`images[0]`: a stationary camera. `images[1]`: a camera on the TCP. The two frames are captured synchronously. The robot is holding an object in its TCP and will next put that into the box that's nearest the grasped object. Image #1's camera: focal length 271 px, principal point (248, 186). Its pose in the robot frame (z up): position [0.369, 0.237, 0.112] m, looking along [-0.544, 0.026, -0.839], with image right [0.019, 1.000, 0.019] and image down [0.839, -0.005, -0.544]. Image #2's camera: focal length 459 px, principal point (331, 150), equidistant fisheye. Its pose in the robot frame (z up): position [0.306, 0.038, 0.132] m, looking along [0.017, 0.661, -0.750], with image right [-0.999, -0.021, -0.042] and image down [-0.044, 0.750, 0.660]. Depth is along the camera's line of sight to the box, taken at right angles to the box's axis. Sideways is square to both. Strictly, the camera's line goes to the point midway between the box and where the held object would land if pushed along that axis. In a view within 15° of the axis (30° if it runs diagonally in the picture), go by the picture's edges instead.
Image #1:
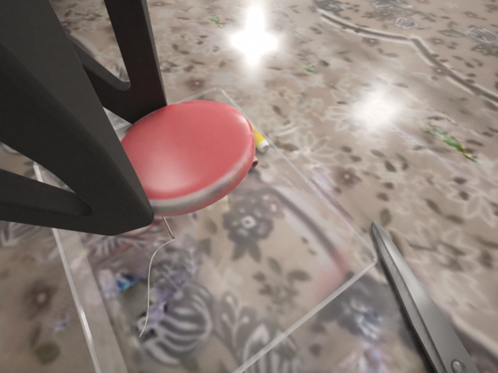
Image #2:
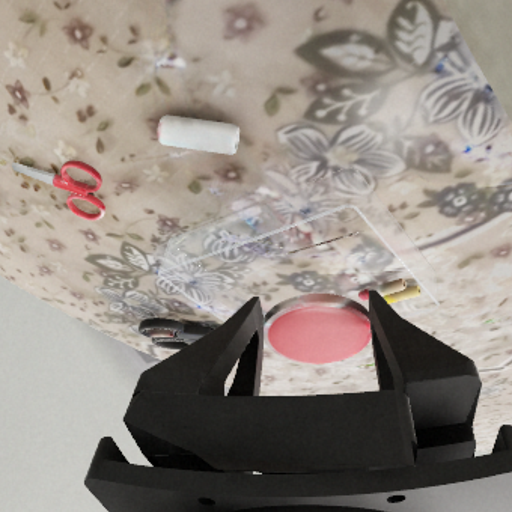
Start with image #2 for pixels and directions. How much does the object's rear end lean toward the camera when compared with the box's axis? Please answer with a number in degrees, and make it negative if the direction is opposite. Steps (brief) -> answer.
Leading end at (317, 326)
10 mm back along its center line: (318, 345)
If it were straight, that would be at (316, 347)
The difference has a component of 1.6 px toward the camera
At about 0.96 px/mm, that's 1.6 / 0.96 = 1.7 mm
Its rear end leans asin(1.7 / 10) = 10° that way, so its leading end points away from the camera
So: 10
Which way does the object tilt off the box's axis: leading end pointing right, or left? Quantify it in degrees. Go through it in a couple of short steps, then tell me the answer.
Leading end at (317, 326)
10 mm back along its center line: (318, 345)
If it were straight, that would be at (316, 347)
The difference has a component of 1.9 px right
At about 2.41 px/mm, that's 1.9 / 2.41 = 0.8 mm
Its rear end leans asin(0.8 / 10) = 5° that way, so its leading end points left
So: left, 5 deg
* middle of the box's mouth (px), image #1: (189, 204)
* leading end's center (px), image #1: (184, 156)
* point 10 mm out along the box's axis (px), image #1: (184, 189)
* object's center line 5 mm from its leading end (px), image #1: (178, 145)
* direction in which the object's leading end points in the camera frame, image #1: [0.14, 0.61, 0.78]
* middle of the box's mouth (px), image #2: (298, 295)
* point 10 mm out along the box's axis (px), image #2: (296, 314)
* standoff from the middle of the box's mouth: 15.4 mm
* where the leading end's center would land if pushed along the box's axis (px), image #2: (319, 296)
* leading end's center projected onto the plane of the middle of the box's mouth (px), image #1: (191, 182)
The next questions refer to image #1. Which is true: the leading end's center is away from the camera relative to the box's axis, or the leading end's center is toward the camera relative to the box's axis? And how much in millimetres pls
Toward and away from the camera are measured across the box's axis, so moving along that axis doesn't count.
away, 9.0 mm
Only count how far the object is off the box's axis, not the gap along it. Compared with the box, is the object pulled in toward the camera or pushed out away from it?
Pushed out
